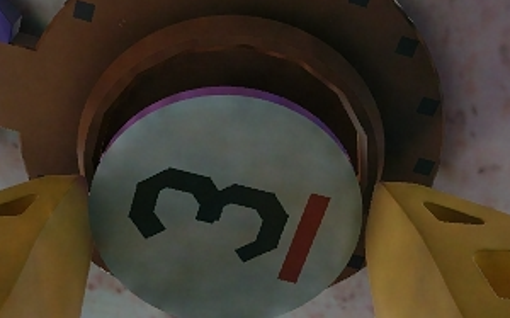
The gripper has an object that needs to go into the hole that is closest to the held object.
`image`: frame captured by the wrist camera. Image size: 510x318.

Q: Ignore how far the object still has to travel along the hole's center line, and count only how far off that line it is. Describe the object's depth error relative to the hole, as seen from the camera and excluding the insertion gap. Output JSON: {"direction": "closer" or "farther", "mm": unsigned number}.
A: {"direction": "farther", "mm": 2.1}
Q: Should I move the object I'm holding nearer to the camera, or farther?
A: I should move it nearer.
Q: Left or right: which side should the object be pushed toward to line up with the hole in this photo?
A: right
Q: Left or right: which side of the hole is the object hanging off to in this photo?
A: left
